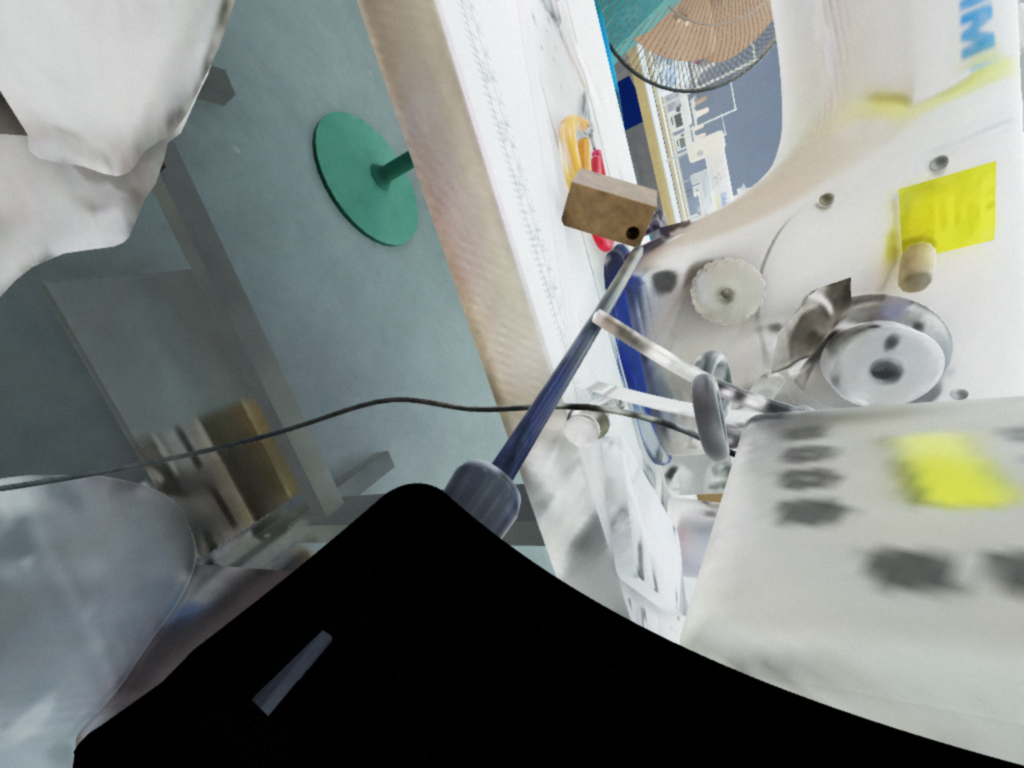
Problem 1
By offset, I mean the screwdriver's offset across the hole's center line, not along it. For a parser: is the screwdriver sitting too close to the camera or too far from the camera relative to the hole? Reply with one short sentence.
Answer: It is too far from the camera.
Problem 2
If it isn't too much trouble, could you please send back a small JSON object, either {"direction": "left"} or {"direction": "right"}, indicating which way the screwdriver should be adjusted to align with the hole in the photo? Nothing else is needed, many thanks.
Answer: {"direction": "left"}
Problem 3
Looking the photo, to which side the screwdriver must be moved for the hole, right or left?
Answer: Left
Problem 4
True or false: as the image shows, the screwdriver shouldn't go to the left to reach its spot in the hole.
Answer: False
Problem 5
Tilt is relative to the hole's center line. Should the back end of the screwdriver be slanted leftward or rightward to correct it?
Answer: It should be slanted rightward.
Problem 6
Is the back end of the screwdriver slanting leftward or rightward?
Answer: It slants leftward.
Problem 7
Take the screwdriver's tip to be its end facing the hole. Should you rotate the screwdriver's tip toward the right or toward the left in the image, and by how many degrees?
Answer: Toward the left, 9°
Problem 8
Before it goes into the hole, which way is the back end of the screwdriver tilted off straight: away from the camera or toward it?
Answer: The back end is tilted 4° toward the camera.
